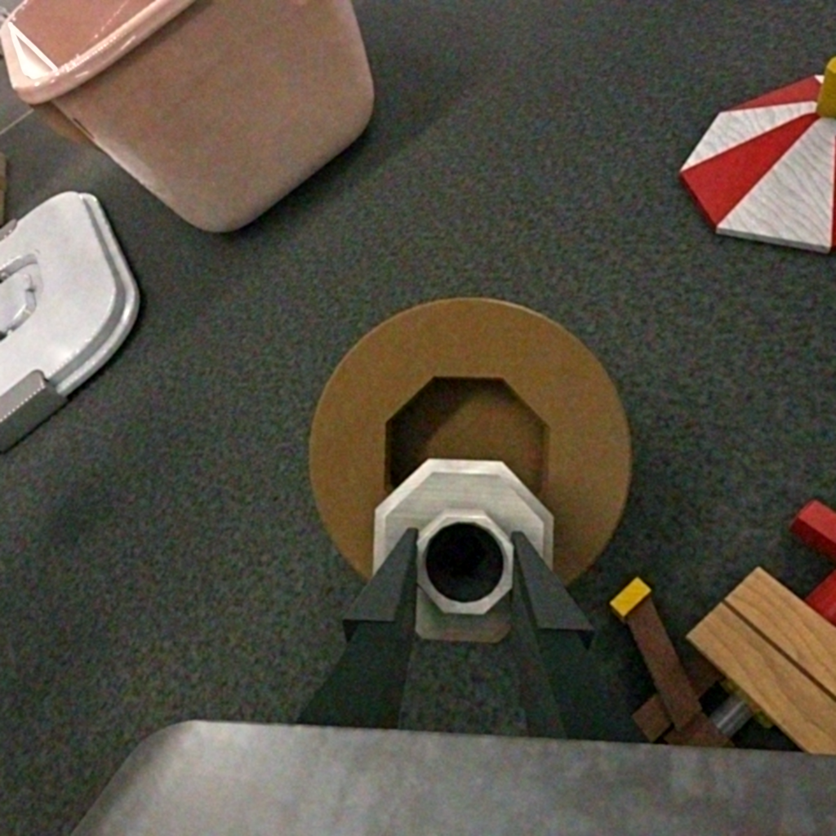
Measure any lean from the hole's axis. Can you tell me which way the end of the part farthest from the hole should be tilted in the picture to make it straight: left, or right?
Left

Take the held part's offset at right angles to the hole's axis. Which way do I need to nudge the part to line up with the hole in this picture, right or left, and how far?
Right, 0.8 mm

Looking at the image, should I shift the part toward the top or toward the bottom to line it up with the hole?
Shift it toward the top of the image.

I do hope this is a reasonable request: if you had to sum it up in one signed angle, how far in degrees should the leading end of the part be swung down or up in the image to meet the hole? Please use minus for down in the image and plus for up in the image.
+3°
